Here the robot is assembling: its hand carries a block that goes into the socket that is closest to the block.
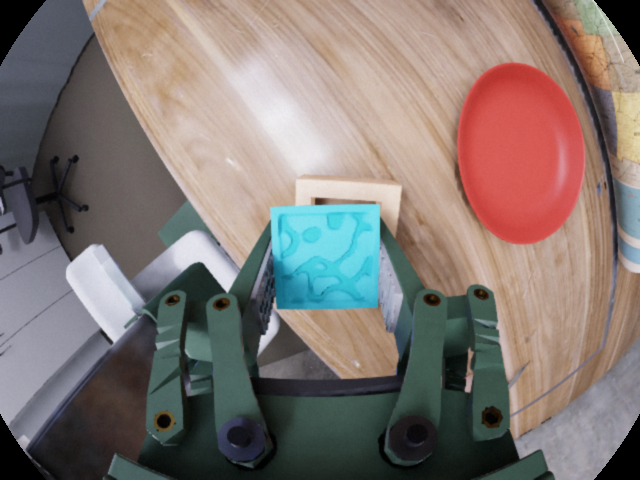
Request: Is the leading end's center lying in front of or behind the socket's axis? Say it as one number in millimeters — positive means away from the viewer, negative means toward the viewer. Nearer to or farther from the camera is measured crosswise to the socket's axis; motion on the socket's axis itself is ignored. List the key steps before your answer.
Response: Leading end at [326, 242], socket at [344, 233]
Gap along the axis ≈ 28.0 mm
Pushed straight in, it lands at [328, 229]
Its miss has a component of 1.7 px toward the viewer
Scale that way ≈ 1.24 px/mm
Offset = 1.7 / 1.24 = 1.4 mm
Answer: -1.4
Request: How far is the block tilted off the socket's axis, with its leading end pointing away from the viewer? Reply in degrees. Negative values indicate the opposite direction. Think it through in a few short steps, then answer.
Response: If it were straight, the block would be seen about 21° from end-on
It's seen about 9° from end-on
Its tail end leans 21 - 9 = 12° toward the viewer, so its leading end points away from the viewer
Answer: 12
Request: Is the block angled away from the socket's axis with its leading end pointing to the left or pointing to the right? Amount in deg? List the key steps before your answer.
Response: Leading end at [326, 242]
50 mm back along its center line: [326, 259]
If it were straight, that would be at [319, 279]
The difference has a component of 5.6 px to the right
At about 2.13 px/mm, that's 5.6 / 2.13 = 2.6 mm
Its tail end leans asin(2.6 / 50) = 3° that way, so its leading end points to the left
Answer: Left, 3°
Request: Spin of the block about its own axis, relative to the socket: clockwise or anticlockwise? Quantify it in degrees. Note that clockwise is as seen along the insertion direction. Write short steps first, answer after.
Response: Across its leading end, its midline runs from [288, 243] to [363, 242]
Matched to the socket, that would run from [288, 240] to [363, 244]
So it's rolled about 4° anticlockwise
Answer: Anticlockwise, 4°
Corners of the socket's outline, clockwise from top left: [311, 197], [382, 201], [374, 266], [309, 261]
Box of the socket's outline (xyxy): [309, 197, 382, 266]
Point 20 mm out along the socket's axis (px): [344, 242]
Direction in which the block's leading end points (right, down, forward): [0.02, -0.14, 0.99]
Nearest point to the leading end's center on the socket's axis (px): [344, 246]
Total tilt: 12°
